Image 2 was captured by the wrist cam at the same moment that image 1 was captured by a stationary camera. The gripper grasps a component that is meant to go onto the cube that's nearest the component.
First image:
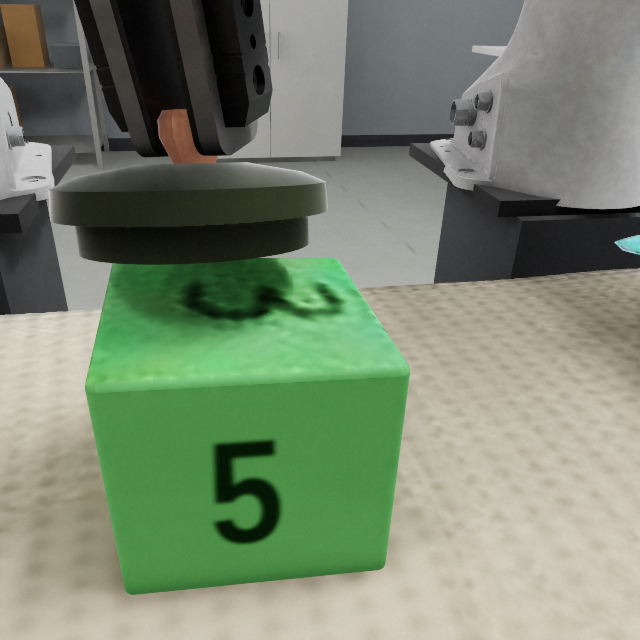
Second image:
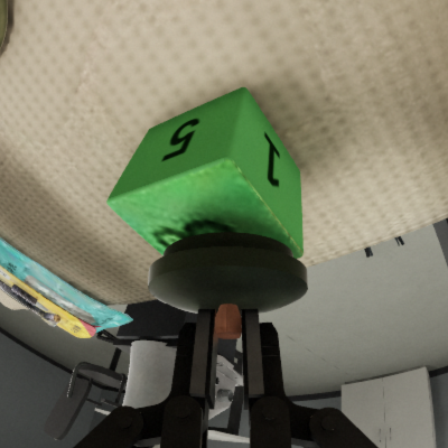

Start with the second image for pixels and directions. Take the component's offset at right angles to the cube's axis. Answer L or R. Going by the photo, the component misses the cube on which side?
R
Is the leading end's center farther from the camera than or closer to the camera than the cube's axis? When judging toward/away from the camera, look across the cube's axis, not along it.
farther
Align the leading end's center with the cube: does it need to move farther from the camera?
no
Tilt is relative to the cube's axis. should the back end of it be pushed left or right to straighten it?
left
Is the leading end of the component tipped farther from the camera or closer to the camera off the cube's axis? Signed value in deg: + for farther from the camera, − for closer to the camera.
-10
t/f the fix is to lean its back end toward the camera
true
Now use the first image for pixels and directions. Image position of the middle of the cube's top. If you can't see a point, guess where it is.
(239, 302)
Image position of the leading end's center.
(198, 245)
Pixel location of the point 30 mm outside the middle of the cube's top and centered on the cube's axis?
(234, 185)
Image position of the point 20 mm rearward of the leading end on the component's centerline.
(191, 163)
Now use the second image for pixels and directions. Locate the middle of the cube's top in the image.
(203, 233)
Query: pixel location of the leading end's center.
(228, 262)
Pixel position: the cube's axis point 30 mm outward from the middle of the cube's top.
(189, 289)
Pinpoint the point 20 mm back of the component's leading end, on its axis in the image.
(227, 306)
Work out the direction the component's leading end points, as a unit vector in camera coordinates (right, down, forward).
[0.00, -0.73, 0.68]
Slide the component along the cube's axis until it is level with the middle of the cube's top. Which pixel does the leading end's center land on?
(231, 241)
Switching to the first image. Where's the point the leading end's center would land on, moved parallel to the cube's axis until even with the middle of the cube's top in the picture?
(201, 288)
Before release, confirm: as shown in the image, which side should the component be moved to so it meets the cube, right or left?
Right
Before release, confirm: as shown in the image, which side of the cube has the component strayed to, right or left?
Left
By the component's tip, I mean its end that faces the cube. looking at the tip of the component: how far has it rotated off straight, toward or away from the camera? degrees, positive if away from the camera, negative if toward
-14°
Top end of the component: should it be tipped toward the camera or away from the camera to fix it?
toward
